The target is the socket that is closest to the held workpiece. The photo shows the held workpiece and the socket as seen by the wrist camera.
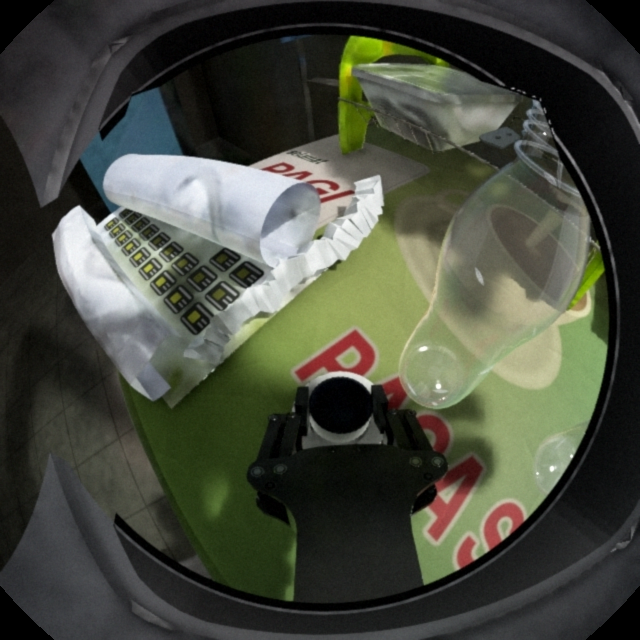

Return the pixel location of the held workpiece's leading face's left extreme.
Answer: (310, 415)
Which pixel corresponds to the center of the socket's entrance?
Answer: (339, 416)
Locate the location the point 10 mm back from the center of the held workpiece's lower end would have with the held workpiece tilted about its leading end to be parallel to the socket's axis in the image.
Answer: (339, 412)
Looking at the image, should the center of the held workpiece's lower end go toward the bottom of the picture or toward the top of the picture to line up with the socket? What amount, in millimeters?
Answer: 1 mm up
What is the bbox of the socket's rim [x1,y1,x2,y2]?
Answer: [308, 386, 371, 447]
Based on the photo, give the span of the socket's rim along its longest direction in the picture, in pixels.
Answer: 63
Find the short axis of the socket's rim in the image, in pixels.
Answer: 60
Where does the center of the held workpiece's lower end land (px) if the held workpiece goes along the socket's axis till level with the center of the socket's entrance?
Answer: (339, 417)
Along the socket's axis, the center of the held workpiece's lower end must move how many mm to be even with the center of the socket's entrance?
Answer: Hard to tell from nearly end-on: probably 0 to 9 mm. A side view would settle it.
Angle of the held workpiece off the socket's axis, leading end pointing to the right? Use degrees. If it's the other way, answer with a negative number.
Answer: -3
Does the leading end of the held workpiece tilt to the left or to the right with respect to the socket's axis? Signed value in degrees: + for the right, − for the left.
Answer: -3
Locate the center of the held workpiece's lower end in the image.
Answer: (339, 415)
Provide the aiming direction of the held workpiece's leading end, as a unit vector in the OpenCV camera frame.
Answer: [0.01, 0.68, 0.74]
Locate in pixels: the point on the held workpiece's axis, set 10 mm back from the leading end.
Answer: (340, 409)
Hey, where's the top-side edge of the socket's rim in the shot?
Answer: (339, 386)
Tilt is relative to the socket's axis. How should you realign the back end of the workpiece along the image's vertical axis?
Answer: Tilt it down
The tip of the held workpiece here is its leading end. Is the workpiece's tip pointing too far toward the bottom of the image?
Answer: Yes
